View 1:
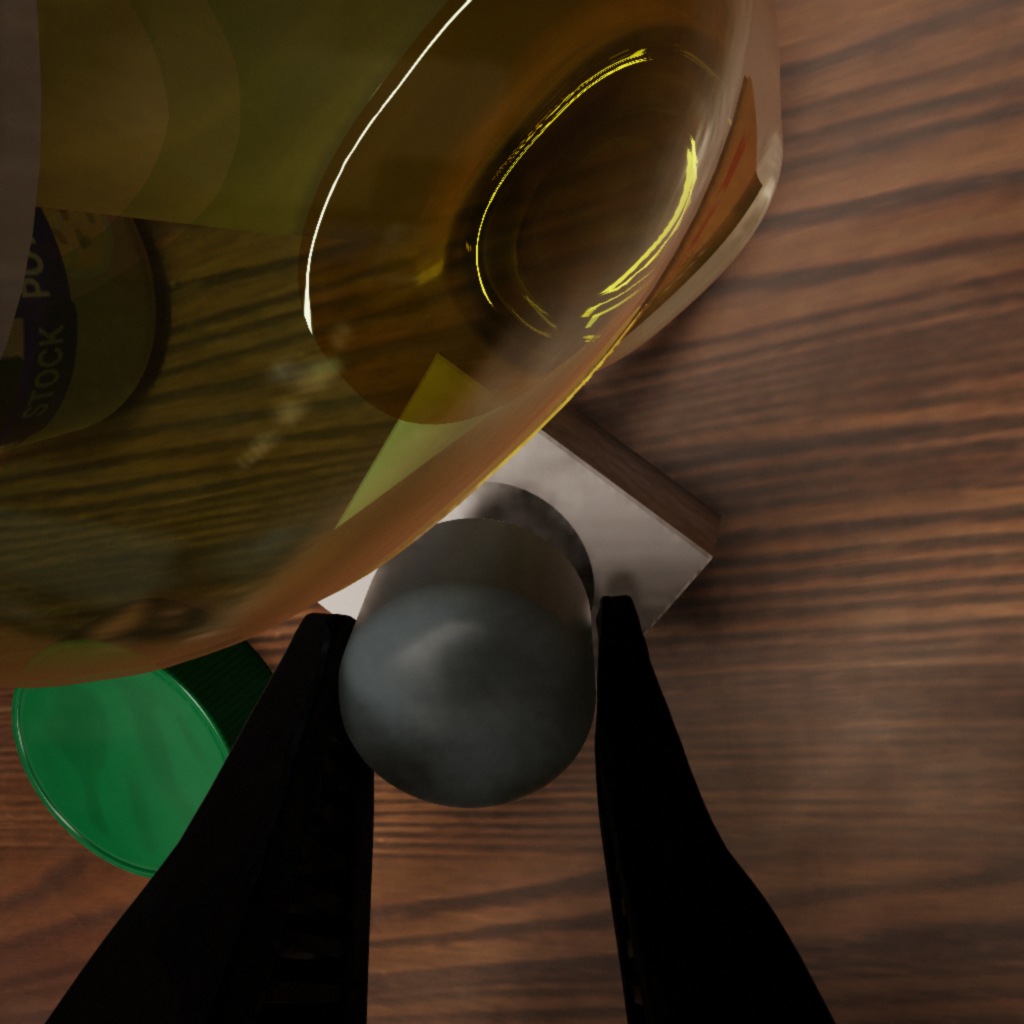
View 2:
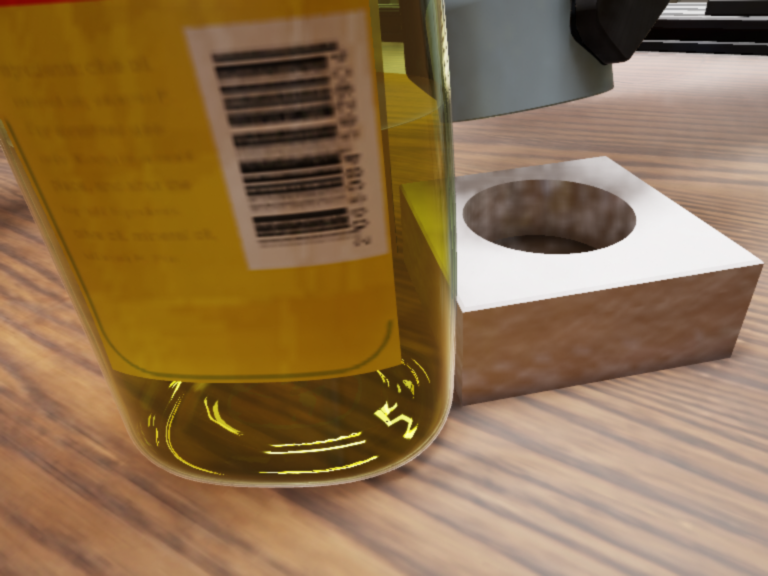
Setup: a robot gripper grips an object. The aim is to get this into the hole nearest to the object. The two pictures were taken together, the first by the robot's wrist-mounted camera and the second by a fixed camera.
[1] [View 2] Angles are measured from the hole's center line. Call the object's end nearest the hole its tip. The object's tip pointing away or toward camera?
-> toward
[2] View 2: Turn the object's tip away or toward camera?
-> away
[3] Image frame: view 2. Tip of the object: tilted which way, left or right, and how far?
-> 11° to the right
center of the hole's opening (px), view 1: (493, 580)
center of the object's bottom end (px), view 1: (477, 621)
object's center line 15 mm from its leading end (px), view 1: (469, 678)
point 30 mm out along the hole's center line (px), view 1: (428, 657)
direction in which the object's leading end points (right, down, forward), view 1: [0.04, -0.38, 0.93]
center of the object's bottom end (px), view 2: (523, 105)
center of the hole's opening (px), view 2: (546, 212)
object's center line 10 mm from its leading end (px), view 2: (517, 52)
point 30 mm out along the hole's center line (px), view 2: (560, 71)
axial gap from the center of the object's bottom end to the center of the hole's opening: 23.6 mm
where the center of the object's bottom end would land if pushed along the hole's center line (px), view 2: (516, 211)
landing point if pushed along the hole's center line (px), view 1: (522, 565)
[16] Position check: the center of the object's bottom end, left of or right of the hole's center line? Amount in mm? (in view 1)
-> 5.4 mm right
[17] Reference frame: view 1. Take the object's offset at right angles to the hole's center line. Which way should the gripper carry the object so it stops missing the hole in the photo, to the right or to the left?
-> It should carry it to the left.
